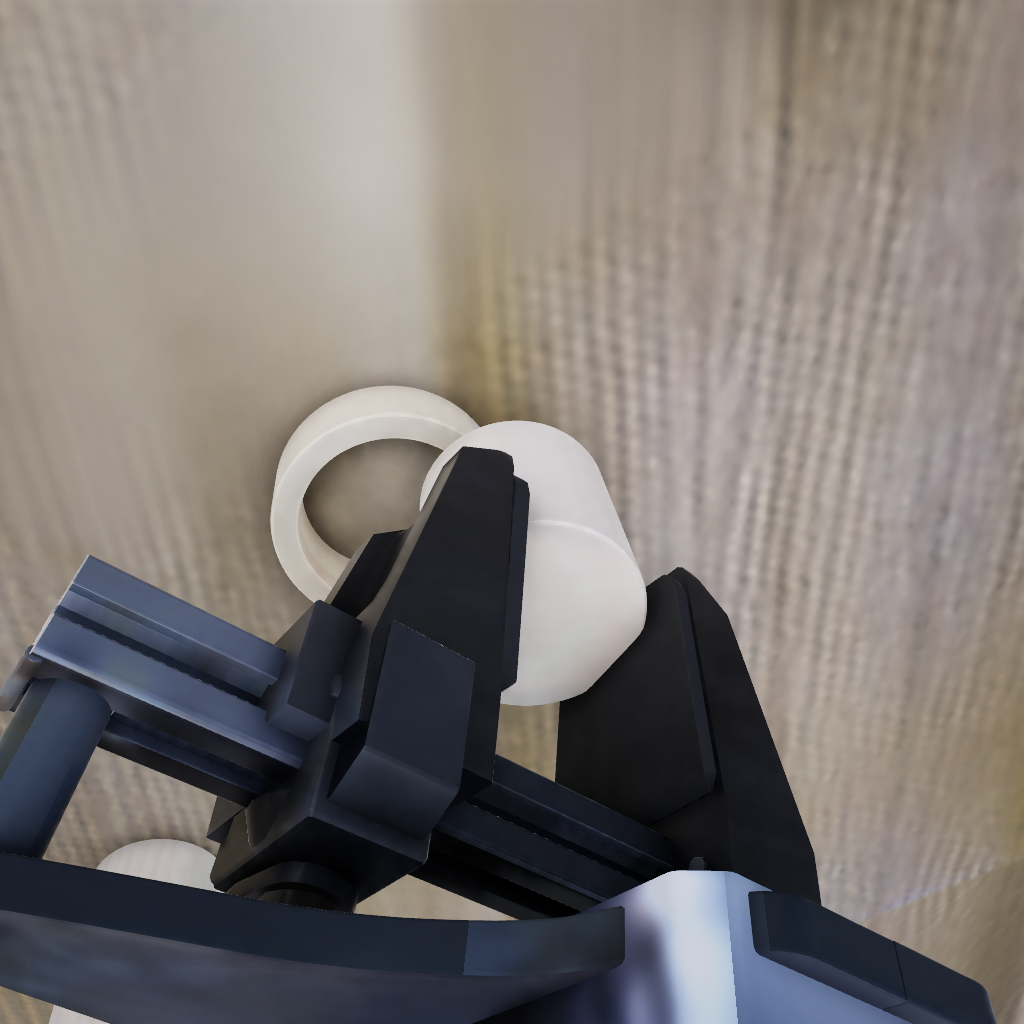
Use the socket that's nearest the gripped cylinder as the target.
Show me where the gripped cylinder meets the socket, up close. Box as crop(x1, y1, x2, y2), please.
crop(160, 50, 790, 680)
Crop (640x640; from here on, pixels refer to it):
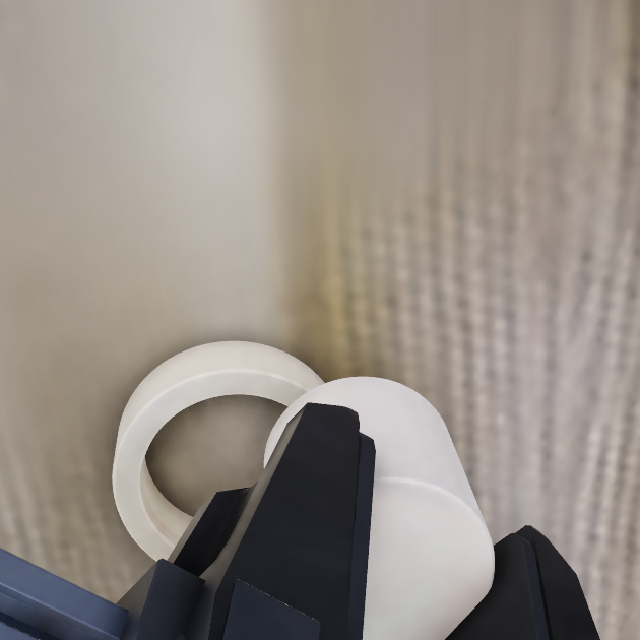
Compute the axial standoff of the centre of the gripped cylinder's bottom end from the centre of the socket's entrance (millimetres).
15 mm
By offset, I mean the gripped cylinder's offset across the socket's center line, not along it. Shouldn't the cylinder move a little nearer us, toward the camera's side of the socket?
No
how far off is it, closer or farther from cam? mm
closer, 7 mm
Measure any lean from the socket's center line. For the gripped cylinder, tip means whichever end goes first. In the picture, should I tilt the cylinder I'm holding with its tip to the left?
Yes
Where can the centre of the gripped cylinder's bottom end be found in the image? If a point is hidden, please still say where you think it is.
(358, 462)
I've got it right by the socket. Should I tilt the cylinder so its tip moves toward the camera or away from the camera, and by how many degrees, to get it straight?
Tip away from the camera, 1.5°
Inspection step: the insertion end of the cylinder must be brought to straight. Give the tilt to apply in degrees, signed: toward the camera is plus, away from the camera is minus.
-1.5°
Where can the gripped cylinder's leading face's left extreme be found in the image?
(266, 480)
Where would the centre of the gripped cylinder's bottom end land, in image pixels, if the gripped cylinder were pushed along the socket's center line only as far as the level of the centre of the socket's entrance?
(343, 423)
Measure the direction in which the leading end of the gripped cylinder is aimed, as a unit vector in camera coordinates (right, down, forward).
[-0.10, -0.48, 0.87]
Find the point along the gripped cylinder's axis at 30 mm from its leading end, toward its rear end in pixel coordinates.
(381, 575)
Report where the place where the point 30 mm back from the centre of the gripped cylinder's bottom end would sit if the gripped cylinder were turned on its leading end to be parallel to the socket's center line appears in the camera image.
(397, 566)
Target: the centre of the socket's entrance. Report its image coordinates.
(237, 484)
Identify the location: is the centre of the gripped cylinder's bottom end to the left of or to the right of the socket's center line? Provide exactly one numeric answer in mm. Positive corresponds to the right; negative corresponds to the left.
20
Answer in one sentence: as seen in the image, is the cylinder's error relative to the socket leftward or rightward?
Its error is rightward.
